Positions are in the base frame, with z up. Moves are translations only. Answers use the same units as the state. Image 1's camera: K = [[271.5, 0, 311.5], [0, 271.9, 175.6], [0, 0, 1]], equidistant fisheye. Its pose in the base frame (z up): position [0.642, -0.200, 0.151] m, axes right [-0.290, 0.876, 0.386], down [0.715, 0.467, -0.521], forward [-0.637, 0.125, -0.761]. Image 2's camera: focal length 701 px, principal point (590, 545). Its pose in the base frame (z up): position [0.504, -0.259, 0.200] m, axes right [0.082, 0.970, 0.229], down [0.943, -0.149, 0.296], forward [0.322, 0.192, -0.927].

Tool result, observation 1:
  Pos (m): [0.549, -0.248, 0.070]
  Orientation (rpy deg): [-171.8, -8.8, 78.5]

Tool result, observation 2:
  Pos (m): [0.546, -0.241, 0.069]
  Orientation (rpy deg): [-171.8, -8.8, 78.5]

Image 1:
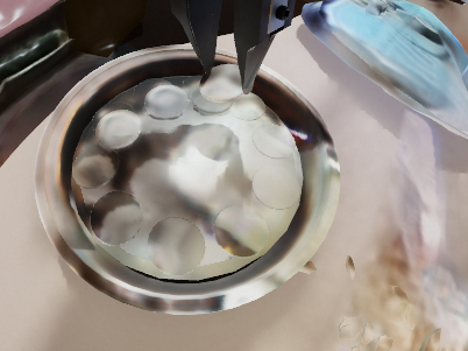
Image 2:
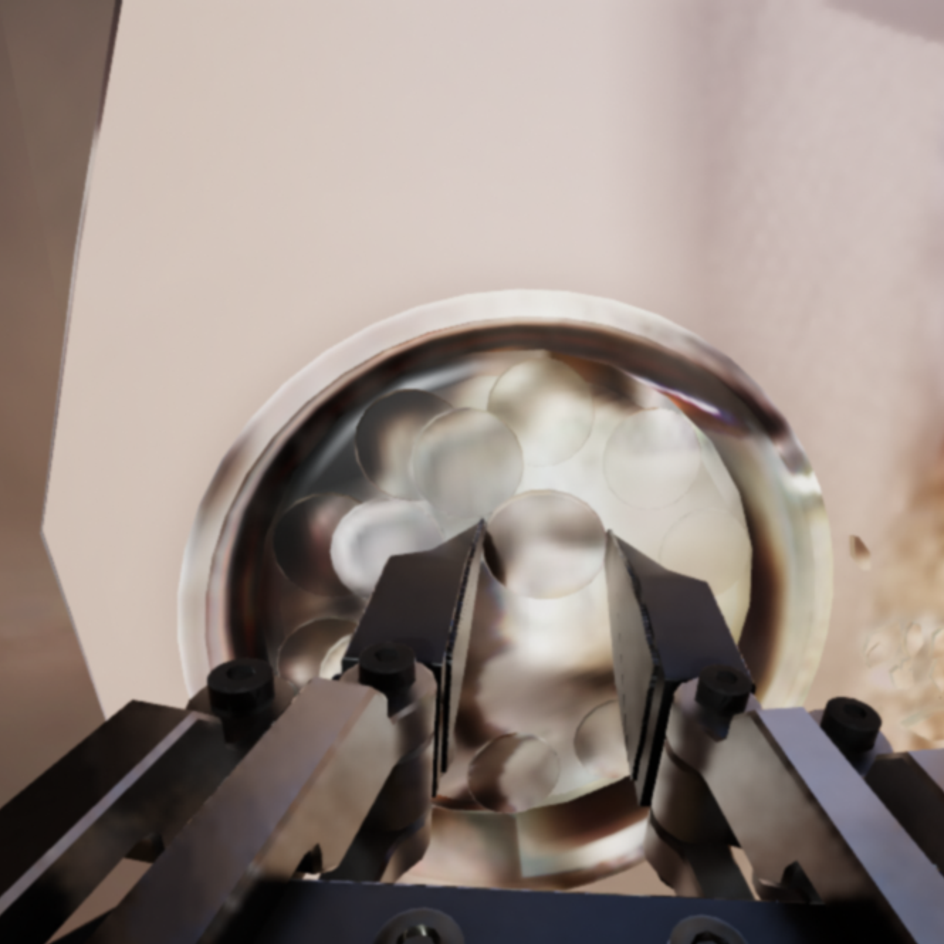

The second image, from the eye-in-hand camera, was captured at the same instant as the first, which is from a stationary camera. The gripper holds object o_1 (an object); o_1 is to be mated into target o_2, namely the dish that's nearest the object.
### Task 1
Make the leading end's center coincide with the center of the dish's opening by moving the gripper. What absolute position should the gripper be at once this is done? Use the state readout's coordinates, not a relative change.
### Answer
[0.572, -0.242, 0.055]
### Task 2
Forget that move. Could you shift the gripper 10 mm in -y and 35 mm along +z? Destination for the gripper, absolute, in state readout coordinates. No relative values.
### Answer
[0.546, -0.251, 0.104]
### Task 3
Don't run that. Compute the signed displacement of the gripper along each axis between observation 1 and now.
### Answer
[-0.003, 0.007, -0.001]
